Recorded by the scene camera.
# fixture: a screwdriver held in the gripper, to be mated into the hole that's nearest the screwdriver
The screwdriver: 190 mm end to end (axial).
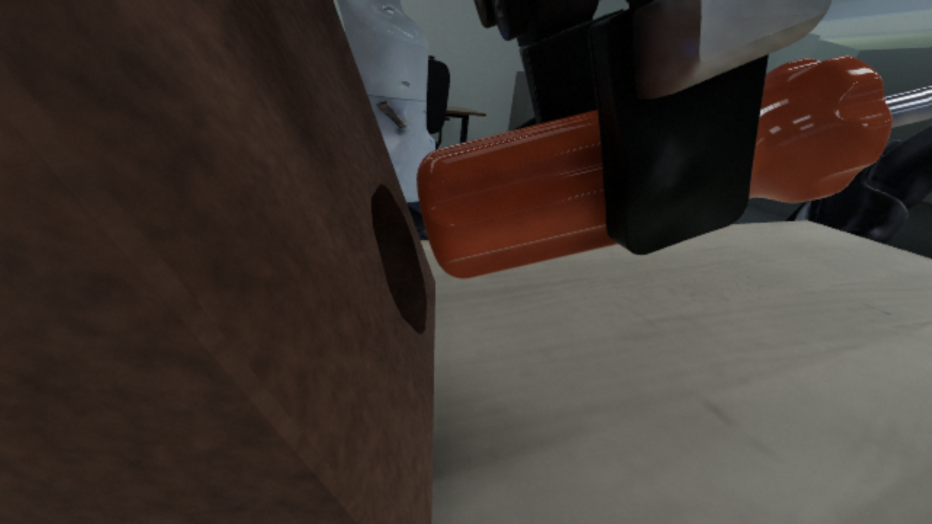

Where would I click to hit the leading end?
x=428, y=221
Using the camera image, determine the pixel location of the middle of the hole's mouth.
x=403, y=259
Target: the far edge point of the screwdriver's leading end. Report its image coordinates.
x=434, y=222
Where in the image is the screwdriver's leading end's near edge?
x=420, y=220
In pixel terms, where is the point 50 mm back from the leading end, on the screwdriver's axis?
x=649, y=168
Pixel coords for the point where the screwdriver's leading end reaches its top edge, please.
x=414, y=166
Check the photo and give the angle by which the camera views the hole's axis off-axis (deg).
77°
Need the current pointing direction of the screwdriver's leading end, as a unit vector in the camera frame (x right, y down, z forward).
[-0.97, 0.23, 0.03]
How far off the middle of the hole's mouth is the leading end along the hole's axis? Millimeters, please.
7.9 mm
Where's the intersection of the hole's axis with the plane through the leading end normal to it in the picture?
x=436, y=250
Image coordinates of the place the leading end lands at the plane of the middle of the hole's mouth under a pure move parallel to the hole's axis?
x=395, y=230
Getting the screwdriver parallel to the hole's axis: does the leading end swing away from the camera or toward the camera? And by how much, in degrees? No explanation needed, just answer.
away, 1°
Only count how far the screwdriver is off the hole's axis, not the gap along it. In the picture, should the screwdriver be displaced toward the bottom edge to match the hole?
Yes
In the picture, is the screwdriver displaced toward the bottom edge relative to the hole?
No
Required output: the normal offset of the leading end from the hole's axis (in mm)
6.7 mm
